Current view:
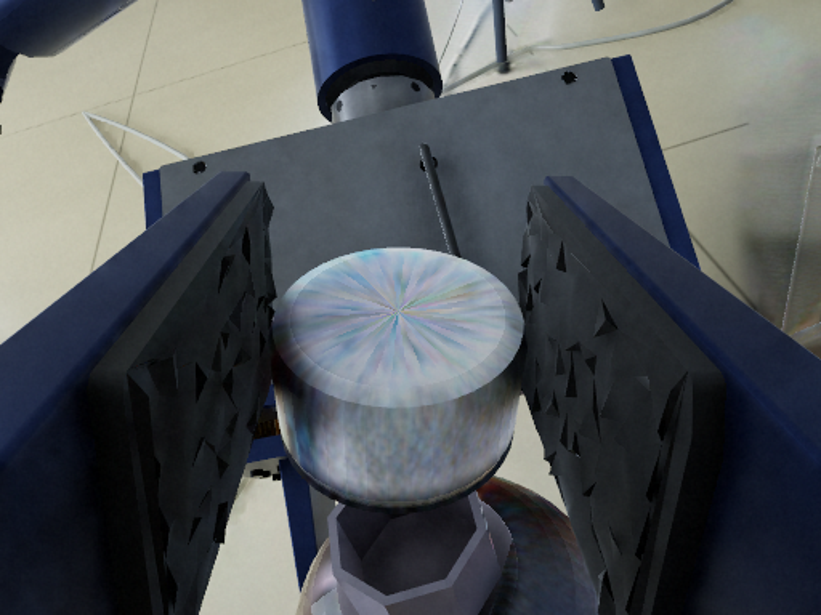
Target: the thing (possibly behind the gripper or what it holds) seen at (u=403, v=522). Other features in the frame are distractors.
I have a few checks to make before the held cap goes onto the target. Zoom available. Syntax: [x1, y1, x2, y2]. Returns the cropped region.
[210, 115, 710, 615]
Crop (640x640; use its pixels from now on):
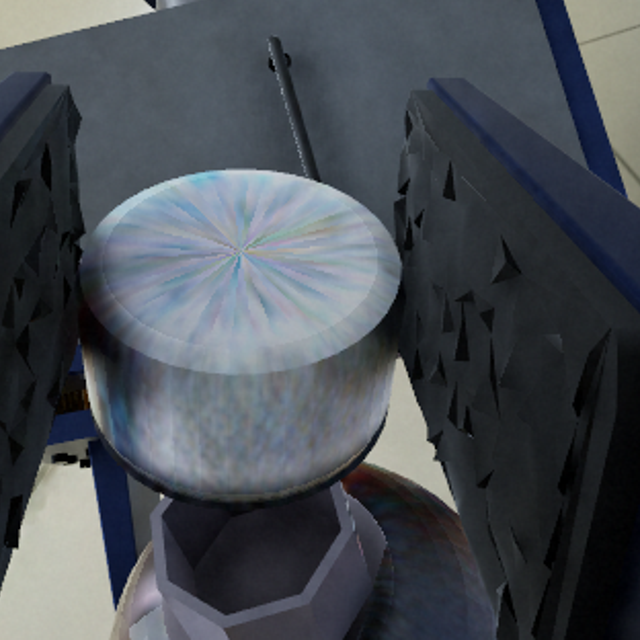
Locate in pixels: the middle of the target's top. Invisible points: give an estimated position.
(247, 521)
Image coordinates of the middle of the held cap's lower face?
(240, 384)
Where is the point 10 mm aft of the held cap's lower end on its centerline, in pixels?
(239, 315)
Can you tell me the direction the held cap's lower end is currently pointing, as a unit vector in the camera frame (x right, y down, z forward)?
[0.00, 0.78, 0.62]
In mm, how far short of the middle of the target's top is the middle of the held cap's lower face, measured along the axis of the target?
23.9 mm
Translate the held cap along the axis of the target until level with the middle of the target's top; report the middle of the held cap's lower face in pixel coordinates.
(285, 501)
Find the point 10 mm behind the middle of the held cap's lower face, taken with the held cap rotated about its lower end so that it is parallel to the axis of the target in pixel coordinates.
(216, 322)
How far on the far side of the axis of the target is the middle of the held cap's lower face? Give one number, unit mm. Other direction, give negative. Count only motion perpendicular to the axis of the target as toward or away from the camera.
+0.3
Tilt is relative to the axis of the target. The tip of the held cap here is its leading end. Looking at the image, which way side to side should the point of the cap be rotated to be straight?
Right
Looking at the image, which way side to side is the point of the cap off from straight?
Left
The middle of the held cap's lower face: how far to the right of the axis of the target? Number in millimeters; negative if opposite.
+5.3
